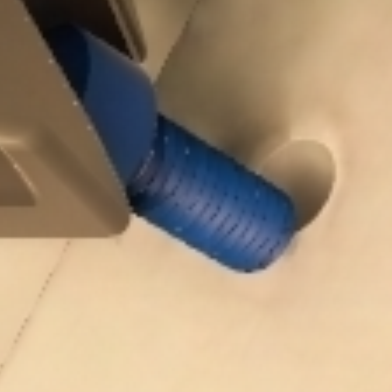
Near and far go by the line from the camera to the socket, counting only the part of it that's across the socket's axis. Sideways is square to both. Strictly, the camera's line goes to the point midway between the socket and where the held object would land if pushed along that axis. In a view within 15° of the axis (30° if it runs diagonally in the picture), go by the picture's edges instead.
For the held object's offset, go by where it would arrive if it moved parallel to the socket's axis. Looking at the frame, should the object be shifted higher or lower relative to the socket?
Higher
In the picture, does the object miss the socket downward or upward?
It misses downward in the picture.
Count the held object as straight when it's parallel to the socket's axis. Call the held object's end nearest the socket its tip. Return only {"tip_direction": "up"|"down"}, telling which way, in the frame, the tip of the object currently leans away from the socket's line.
{"tip_direction": "up"}
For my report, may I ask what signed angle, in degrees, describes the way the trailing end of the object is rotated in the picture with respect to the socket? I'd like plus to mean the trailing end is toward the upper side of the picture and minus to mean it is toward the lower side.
-3°
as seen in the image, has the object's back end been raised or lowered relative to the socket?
it's been lowered.
